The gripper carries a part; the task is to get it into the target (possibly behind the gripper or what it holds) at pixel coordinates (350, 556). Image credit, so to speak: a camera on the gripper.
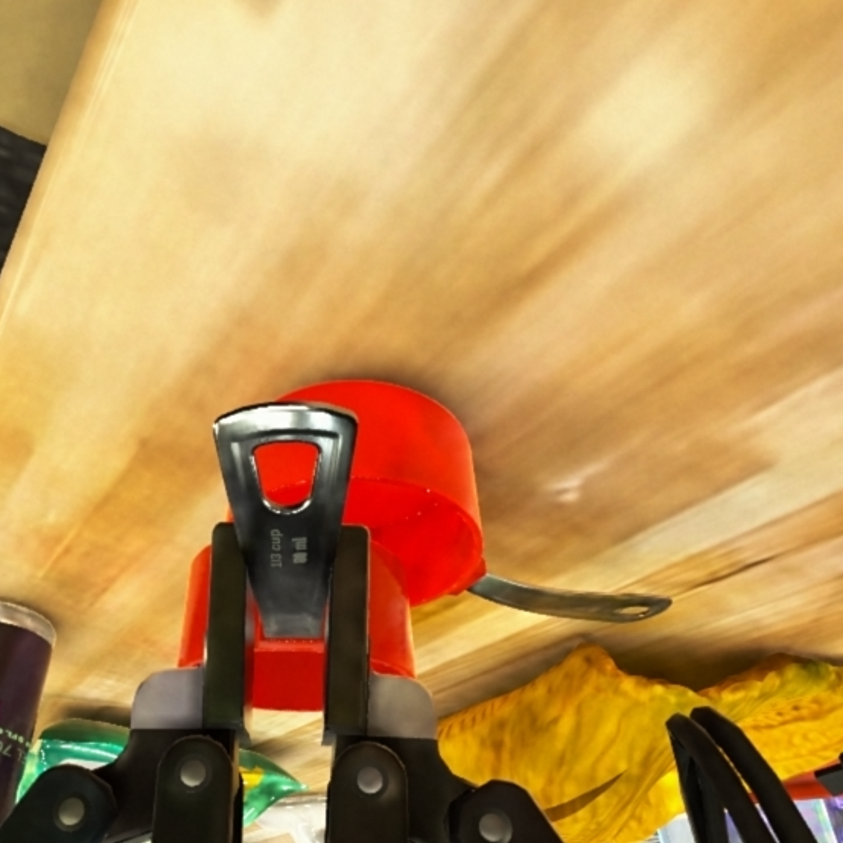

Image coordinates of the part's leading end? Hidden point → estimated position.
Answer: (297, 571)
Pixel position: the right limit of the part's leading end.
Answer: (404, 573)
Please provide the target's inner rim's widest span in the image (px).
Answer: 247 px
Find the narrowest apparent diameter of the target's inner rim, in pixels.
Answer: 130 px
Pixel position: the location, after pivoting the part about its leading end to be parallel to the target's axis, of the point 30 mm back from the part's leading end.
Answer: (291, 671)
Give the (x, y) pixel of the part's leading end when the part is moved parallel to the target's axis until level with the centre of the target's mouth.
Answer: (298, 554)
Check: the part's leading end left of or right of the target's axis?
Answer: Left
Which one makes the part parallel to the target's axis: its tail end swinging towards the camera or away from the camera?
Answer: Towards
